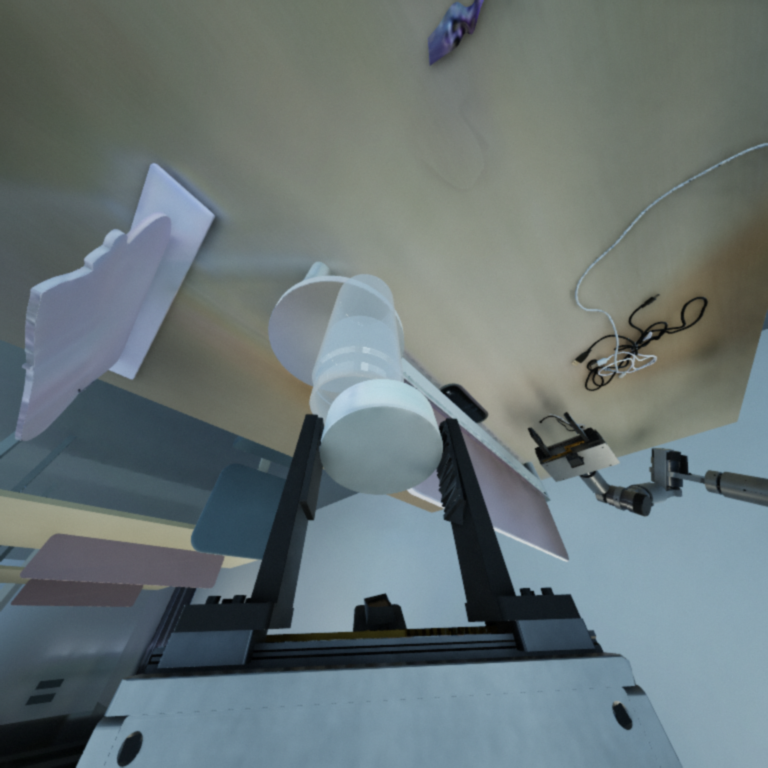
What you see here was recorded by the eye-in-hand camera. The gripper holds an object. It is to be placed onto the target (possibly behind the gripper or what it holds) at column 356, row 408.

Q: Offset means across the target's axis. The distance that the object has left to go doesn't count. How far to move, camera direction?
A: 4 mm away from the camera.

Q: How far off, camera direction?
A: 4 mm too close to the camera.

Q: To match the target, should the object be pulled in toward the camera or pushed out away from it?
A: Pushed out

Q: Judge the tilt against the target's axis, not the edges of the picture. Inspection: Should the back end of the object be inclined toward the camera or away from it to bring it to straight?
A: The back end should be inclined 15° away from the camera.

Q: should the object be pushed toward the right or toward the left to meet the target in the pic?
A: toward the left
